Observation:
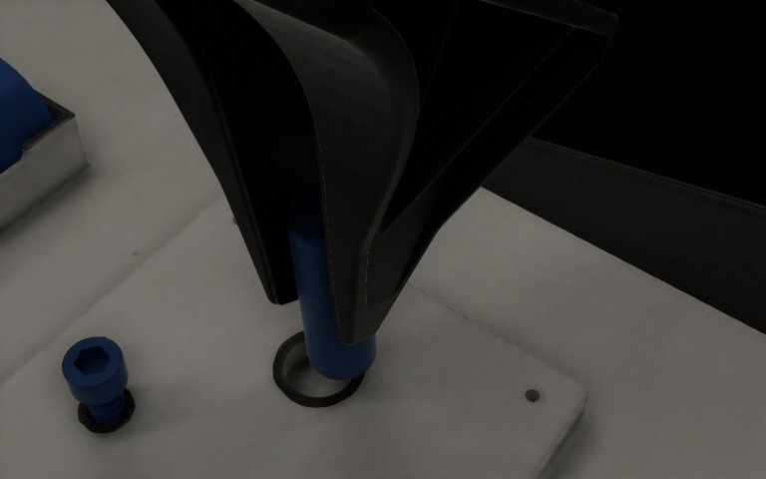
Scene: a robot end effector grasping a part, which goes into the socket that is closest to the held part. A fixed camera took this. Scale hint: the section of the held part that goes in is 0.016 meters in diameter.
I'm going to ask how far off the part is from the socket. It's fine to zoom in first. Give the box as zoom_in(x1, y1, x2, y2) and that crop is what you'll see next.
zoom_in(240, 230, 430, 420)
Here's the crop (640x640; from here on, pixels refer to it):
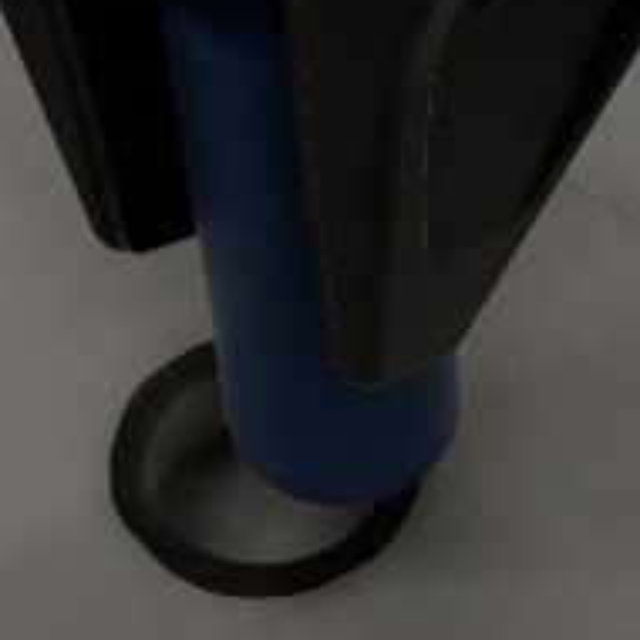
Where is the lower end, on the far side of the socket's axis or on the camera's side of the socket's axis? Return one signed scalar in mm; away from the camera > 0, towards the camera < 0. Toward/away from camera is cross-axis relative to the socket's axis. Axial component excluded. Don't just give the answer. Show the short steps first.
Lower end at (344, 406), socket at (265, 458)
Gap along the axis ≈ 7.8 mm
Pushed straight in, it lands at (344, 468)
Its miss has a component of 12.4 px towards the camera
Scale that way ≈ 12.04 px/mm
Offset = 12.4 / 12.04 = 1.0 mm
So: -1.0
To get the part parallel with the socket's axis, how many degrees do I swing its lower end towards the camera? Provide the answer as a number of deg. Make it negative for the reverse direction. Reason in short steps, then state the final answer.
If it were straight, the part would be seen about 34° from end-on
It's seen about 31° from end-on
Its rear end leans 34 - 31 = 3° towards the camera, so its lower end points away from the camera
So: 3
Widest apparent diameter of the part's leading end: 235 px
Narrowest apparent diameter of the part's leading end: 200 px
